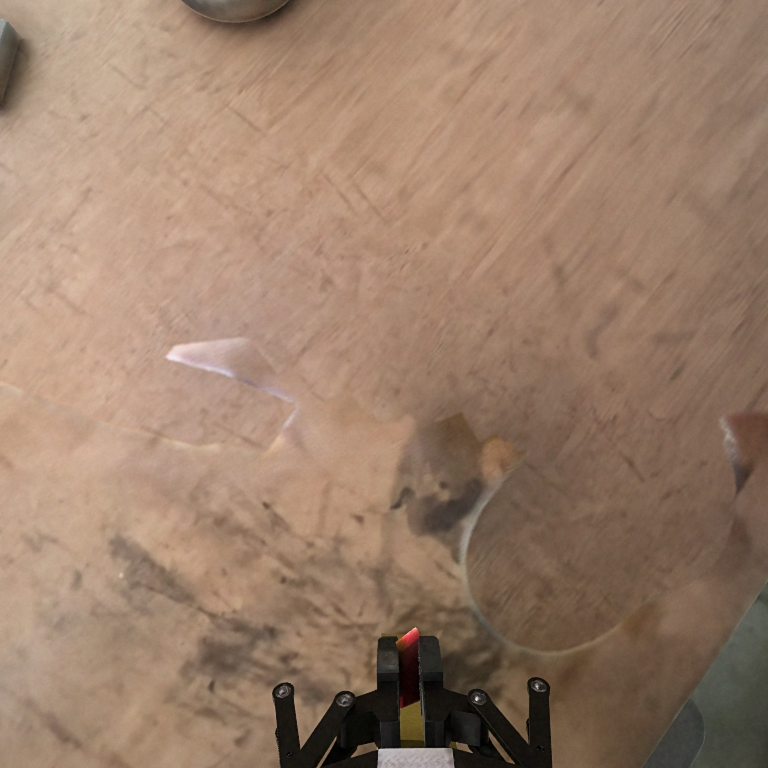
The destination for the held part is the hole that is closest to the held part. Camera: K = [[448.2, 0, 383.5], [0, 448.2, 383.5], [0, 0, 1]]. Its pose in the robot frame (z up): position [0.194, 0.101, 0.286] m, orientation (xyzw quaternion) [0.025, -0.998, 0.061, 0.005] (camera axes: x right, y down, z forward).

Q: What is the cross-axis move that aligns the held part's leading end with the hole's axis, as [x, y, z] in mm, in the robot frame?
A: [-2.9, 0.0, -0.2]
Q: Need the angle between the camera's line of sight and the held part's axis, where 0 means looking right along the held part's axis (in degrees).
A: 54°
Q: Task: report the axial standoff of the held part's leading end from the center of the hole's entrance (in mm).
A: 16 mm
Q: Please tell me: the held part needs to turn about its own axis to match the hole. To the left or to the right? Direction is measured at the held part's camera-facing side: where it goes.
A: Left
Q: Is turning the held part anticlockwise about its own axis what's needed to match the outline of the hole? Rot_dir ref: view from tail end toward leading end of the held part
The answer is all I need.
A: No
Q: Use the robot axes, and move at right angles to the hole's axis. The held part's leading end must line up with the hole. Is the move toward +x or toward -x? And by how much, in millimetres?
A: -x, 3 mm
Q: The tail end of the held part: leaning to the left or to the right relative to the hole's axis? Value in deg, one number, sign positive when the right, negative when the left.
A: -4
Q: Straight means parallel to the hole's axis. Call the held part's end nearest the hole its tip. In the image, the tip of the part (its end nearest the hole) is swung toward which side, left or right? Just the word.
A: right
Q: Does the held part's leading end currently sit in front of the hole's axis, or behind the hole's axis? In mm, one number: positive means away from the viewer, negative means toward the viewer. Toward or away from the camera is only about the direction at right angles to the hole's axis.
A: 0
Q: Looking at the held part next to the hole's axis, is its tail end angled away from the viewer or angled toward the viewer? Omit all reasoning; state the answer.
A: Toward
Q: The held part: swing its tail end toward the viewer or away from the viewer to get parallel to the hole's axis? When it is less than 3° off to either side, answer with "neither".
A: Away
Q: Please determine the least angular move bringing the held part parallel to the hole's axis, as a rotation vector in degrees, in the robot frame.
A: [8, 0, -5]
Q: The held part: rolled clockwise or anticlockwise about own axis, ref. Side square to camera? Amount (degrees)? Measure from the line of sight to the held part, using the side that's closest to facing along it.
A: Anticlockwise, 28°
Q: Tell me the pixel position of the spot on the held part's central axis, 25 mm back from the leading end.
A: [406, 638]
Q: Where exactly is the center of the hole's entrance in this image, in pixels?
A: [414, 748]
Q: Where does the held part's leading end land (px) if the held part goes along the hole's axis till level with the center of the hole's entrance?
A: [406, 748]
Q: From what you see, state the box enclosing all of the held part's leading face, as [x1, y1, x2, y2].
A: [396, 696, 421, 711]
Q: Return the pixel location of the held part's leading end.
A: [408, 703]
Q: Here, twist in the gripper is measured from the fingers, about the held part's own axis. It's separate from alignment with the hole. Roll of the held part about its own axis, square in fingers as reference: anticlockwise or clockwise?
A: Anticlockwise
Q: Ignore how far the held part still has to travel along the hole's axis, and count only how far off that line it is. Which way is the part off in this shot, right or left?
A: It's off to the left.
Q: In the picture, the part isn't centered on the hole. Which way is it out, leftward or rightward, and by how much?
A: Leftward, 3 mm
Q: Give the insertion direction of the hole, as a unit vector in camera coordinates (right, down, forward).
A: [-0.05, 0.99, -0.12]
